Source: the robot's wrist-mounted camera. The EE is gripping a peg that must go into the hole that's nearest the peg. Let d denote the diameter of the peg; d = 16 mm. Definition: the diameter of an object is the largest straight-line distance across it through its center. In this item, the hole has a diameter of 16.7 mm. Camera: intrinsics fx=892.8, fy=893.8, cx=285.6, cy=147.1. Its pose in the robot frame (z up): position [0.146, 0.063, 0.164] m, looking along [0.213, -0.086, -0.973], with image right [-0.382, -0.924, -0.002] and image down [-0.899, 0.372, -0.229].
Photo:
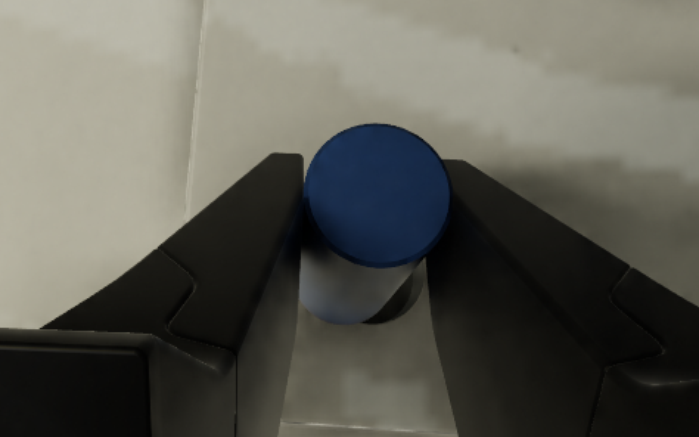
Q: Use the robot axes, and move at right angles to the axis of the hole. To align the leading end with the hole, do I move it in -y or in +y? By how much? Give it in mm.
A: -y, 5 mm
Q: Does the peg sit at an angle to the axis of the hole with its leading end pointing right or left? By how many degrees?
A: Left, 1.2°
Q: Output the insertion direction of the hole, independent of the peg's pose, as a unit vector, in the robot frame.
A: [0.00, 0.00, -1.00]
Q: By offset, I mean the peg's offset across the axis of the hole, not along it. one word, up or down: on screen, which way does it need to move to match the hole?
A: up
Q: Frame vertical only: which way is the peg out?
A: Toward the bottom
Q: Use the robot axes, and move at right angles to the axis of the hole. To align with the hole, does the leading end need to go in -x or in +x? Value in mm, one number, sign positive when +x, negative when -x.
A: -1
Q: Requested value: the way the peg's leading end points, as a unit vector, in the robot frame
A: [-0.07, 0.05, -1.00]
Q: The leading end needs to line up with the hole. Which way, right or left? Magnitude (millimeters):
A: Right, 5 mm
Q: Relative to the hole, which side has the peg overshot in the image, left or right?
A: Left
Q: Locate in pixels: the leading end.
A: [342, 274]
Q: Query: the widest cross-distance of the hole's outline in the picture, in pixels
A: 106 px
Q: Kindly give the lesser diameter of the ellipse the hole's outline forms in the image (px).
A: 103 px
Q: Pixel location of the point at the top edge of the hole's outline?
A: [370, 217]
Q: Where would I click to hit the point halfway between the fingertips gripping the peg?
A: [351, 195]
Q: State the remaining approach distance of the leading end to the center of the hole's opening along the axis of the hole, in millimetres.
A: Hard to tell when looking along the axis: about 0 to 4 mm. A side view would help.
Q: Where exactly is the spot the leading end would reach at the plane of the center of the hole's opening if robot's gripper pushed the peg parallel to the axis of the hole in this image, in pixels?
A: [342, 275]
